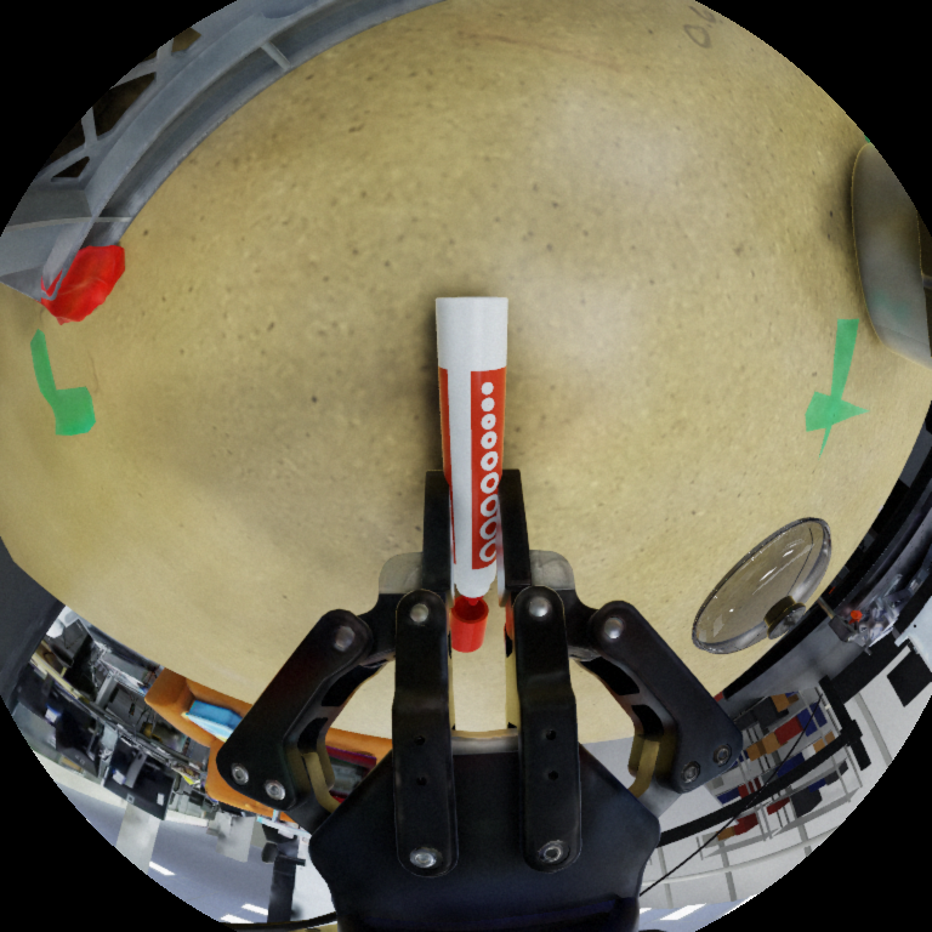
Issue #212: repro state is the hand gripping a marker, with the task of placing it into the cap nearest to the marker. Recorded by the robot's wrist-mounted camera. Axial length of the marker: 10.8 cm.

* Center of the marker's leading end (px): [473, 602]
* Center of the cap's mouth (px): [469, 608]
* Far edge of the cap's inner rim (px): [471, 596]
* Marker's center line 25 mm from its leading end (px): [473, 555]
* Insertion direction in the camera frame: [-0.09, 0.87, 0.49]
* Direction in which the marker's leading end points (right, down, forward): [0.01, 0.89, 0.47]
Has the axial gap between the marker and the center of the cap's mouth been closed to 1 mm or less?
No
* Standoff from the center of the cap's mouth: 12.8 mm
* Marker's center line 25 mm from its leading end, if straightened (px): [480, 557]
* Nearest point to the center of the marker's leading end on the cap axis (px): [472, 589]
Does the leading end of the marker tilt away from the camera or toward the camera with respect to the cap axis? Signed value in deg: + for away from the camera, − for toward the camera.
-1
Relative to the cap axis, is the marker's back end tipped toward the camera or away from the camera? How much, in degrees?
Away, 1 degree
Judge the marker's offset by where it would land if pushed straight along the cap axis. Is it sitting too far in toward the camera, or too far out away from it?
Too far in toward the camera
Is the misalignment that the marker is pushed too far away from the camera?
No
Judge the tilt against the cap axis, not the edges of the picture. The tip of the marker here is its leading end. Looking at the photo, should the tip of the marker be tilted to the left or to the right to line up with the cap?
To the left.
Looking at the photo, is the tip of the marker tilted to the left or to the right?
To the right.
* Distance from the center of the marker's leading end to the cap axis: 7.0 mm
